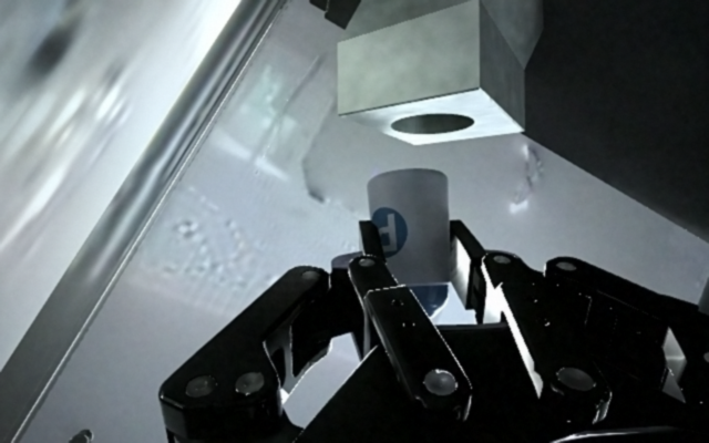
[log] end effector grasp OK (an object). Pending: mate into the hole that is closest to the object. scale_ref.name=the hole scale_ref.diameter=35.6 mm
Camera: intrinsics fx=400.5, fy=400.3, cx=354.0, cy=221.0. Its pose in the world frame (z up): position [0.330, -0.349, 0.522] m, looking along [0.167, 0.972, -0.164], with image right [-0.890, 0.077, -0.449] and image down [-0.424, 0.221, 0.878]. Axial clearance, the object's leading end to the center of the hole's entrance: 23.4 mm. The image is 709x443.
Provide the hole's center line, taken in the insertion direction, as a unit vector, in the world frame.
[0.43, -0.21, -0.88]
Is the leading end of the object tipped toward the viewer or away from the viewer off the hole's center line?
away
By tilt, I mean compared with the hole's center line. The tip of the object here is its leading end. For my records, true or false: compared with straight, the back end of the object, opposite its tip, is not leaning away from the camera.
True
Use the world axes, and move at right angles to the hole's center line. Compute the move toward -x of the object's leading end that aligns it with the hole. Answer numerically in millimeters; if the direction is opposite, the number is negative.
9.7
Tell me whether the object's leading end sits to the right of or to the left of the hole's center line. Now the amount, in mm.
10.9 mm left
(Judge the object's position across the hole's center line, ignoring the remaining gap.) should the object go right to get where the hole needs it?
yes
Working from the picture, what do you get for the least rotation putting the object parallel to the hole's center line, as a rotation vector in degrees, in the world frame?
[-7, 3, -4]
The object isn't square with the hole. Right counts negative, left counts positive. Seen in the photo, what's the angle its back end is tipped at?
-3.6°
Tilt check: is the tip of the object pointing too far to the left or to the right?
left
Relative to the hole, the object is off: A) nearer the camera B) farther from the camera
A
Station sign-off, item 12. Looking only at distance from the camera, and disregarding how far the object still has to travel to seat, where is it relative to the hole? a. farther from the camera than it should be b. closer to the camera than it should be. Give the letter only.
b
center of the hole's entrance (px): (431,124)
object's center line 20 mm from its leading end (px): (409,224)
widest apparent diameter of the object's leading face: 80 px
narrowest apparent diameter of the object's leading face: 20 px
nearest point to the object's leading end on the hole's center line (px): (432,178)
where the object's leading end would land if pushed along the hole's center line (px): (406,124)
